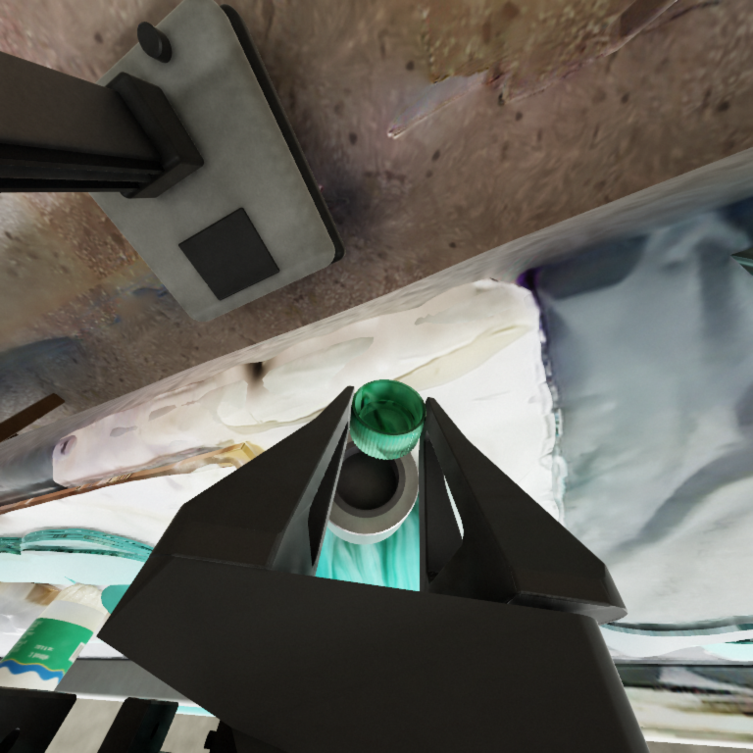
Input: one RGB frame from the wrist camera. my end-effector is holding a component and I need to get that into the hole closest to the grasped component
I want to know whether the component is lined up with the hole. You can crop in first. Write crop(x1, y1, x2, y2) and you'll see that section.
crop(290, 360, 450, 520)
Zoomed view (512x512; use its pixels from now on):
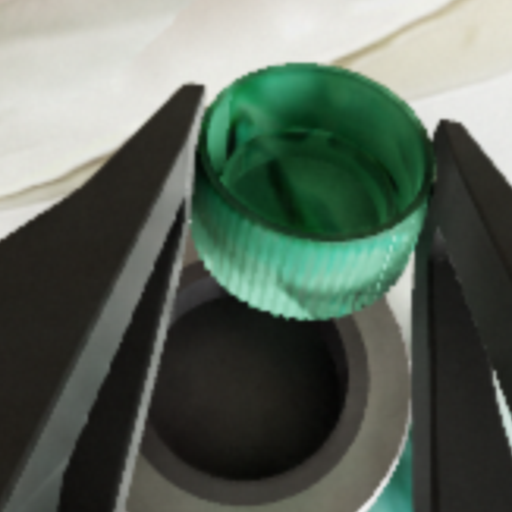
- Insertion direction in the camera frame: [-0.08, 0.63, 0.78]
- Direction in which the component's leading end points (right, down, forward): [-0.11, 0.74, 0.67]
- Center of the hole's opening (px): (244, 367)
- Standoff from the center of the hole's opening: 28 mm
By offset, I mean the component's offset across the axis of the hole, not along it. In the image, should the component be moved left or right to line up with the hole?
Left
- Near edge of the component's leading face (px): (285, 322)
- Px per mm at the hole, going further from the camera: 6.3
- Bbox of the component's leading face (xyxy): [189, 140, 411, 324]
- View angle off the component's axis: 37.6°
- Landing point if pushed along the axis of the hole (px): (284, 305)
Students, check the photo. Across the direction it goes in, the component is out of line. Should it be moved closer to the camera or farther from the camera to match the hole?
Closer
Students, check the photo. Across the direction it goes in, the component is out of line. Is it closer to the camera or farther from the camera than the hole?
Farther
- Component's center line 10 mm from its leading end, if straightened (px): (308, 187)
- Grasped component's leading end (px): (301, 223)
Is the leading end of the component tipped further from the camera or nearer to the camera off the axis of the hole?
Nearer
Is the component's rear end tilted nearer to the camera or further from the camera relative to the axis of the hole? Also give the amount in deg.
9.0° further
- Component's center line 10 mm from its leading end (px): (310, 178)
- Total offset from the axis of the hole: 12 mm
